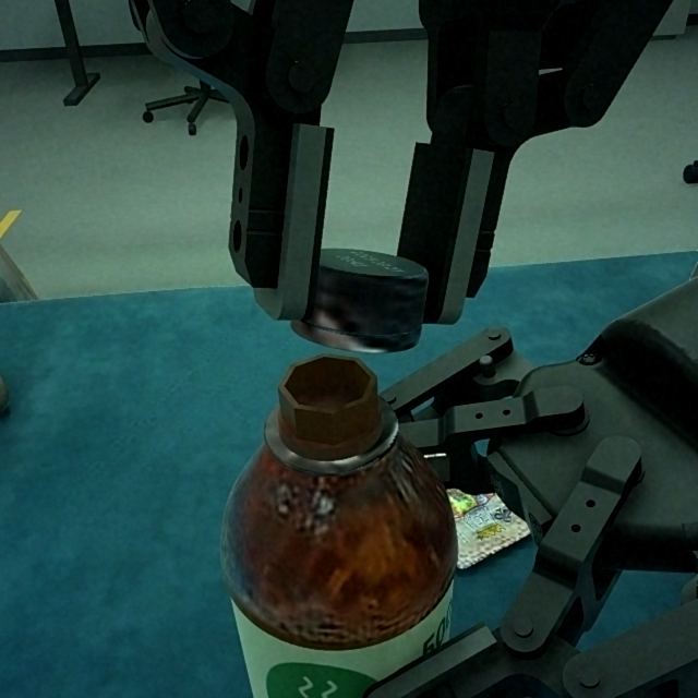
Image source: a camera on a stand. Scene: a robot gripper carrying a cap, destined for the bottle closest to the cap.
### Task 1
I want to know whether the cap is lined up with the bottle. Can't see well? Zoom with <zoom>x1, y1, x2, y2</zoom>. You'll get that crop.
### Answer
<zoom>260, 200, 560, 500</zoom>
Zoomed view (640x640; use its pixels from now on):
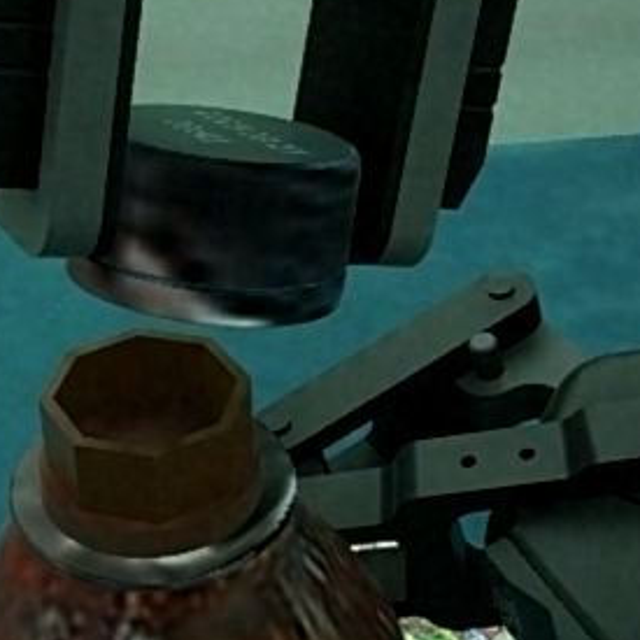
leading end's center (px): (203, 281)

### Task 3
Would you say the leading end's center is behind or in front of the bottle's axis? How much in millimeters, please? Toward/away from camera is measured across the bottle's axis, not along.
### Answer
in front, 2.0 mm

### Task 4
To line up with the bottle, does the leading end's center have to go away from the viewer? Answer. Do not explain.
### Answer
yes
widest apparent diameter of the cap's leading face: 279 px
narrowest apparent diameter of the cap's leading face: 81 px

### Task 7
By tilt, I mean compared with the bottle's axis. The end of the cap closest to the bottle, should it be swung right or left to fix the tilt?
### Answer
It should be swung right.

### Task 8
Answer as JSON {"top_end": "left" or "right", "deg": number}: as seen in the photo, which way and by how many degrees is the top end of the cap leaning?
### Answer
{"top_end": "right", "deg": 9.1}
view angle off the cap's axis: 73.2°
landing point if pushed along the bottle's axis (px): (207, 396)

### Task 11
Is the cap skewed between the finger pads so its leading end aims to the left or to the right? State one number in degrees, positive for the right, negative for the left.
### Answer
+1.7
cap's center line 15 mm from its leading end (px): (221, 137)

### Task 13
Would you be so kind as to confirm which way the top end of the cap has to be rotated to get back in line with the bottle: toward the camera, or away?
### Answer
Toward

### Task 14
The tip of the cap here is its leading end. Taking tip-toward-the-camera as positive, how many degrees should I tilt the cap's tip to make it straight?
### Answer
-15.9 degrees
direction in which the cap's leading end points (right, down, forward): [-0.12, 0.94, 0.32]
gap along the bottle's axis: 14.9 mm
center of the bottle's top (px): (144, 387)
